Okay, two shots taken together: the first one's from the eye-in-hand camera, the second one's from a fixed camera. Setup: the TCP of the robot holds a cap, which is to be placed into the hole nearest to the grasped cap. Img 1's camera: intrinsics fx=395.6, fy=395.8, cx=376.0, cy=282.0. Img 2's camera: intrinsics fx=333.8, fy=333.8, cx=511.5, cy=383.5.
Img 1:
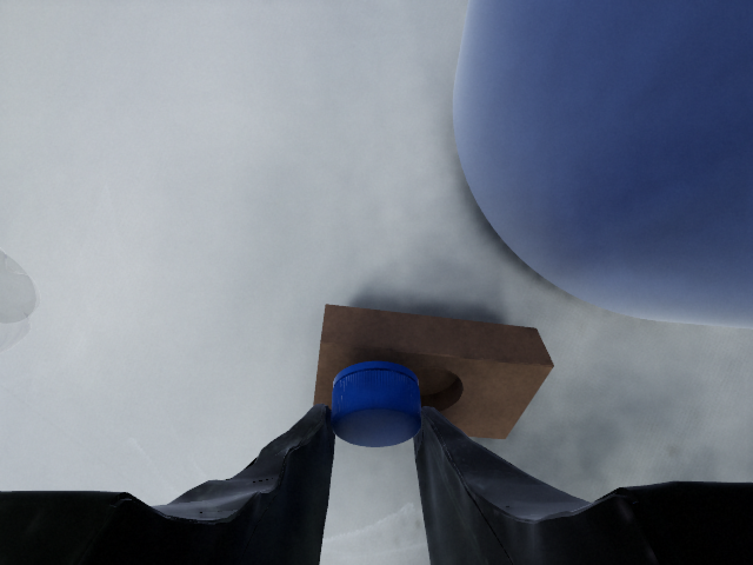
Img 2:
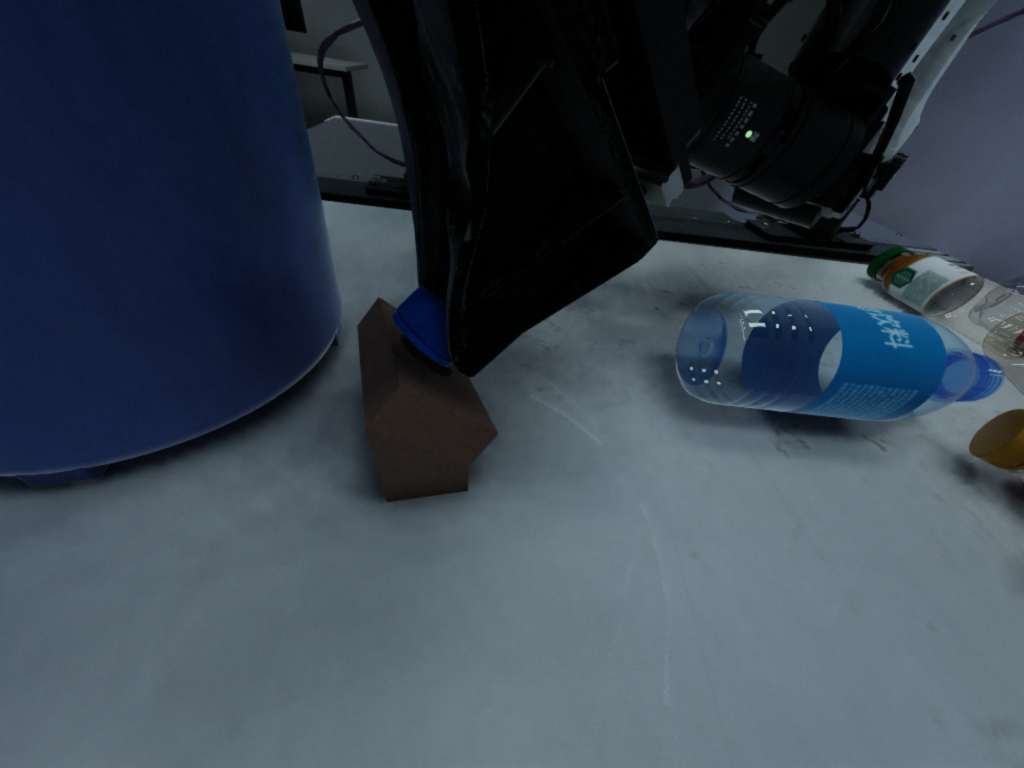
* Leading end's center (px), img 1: (375, 385)
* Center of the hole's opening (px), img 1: (425, 392)
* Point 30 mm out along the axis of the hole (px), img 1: (435, 465)
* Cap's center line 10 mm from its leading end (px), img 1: (376, 412)
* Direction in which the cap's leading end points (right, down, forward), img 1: [-0.01, -0.70, 0.71]
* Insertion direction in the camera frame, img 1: [-0.02, -0.61, 0.79]
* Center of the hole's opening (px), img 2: (427, 355)
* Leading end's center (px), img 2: (422, 340)
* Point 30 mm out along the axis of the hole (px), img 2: (465, 307)
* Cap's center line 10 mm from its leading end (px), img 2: (439, 322)
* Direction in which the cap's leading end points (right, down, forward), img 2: [-0.72, 0.68, 0.11]
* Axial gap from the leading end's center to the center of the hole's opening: 12.3 mm
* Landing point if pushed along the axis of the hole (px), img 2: (403, 363)
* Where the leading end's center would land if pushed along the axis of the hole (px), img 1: (375, 358)
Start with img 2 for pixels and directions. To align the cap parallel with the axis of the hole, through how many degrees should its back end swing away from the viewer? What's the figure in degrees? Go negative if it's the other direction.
-4
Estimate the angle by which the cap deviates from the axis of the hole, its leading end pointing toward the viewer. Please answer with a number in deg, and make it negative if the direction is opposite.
+4
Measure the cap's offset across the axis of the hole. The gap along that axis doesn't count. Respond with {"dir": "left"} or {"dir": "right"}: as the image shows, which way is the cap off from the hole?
{"dir": "left"}
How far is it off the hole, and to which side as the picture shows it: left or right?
5.7 mm to the left
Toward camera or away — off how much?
27.9 mm toward the camera.
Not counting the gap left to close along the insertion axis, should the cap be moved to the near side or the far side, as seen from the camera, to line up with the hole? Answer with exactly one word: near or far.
far
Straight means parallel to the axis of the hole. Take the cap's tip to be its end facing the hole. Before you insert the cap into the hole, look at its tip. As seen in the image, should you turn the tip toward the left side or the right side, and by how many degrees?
The right side, 6 degrees
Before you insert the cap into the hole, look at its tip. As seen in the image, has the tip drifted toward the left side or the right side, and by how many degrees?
The left side, 6 degrees
